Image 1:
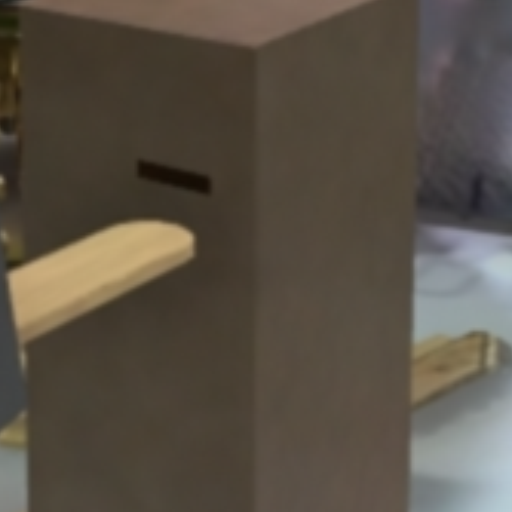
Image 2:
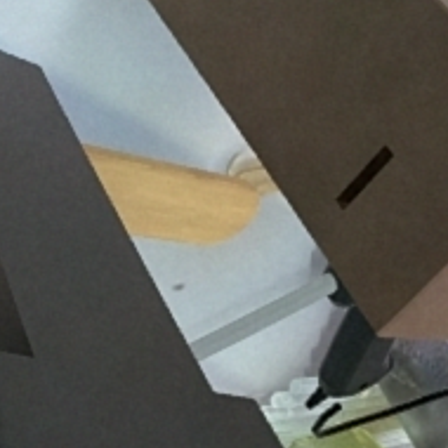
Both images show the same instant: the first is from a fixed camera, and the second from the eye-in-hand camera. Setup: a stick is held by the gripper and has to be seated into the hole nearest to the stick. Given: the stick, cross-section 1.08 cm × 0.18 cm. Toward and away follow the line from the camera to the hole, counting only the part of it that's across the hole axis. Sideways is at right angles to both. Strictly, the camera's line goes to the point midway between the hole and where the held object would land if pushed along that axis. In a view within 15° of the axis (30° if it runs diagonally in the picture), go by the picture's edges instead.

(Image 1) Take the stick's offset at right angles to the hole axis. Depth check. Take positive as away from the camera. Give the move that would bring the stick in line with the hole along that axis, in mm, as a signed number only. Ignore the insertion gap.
+9
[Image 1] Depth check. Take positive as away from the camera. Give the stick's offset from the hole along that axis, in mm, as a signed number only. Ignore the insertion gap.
-9
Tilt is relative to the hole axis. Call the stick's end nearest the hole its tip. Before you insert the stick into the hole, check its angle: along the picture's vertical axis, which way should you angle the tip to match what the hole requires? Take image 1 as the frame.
Up
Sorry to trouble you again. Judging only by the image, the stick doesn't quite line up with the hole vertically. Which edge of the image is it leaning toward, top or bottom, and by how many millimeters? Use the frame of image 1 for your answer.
Bottom, 6 mm
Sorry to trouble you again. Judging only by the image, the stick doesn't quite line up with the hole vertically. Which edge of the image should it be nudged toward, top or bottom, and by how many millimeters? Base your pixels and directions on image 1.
Top, 6 mm
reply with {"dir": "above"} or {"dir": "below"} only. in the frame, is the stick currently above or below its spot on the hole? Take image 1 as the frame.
{"dir": "below"}
